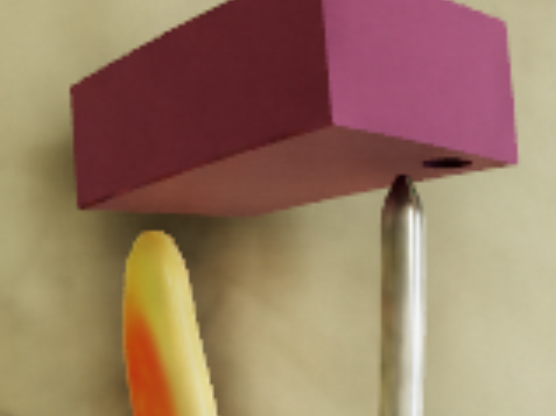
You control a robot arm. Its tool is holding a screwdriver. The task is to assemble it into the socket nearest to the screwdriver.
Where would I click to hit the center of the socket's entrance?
[446, 163]
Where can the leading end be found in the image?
[402, 175]
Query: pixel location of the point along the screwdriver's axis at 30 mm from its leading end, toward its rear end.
[401, 392]
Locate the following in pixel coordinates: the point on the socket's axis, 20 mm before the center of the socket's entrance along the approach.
[455, 307]
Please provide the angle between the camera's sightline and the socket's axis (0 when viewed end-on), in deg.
78°
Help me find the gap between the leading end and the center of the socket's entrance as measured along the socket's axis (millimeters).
1.6 mm
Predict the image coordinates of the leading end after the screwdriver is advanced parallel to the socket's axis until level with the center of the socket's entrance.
[402, 164]
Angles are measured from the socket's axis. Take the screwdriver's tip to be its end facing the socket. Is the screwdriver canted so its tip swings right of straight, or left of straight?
Right
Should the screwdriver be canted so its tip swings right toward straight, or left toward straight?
Left
